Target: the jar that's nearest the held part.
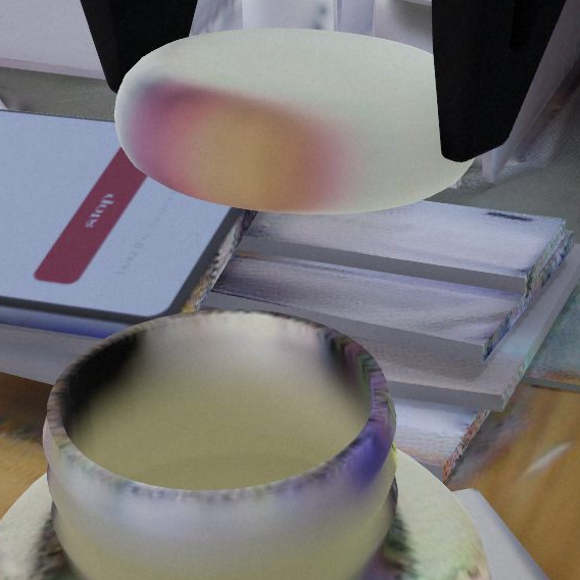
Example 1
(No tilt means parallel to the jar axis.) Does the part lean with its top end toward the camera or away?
away

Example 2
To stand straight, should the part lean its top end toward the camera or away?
toward

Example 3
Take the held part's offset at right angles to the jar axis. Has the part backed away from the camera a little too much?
Yes

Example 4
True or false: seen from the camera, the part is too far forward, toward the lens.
False

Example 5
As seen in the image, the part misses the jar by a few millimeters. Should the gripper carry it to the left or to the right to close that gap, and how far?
To the left, 12.6 mm

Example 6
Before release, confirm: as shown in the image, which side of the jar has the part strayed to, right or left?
Right

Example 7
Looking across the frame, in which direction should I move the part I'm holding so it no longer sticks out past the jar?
To the left.

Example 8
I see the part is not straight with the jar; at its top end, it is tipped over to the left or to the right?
It is tipped to the right.

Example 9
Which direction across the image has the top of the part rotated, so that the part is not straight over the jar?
Right
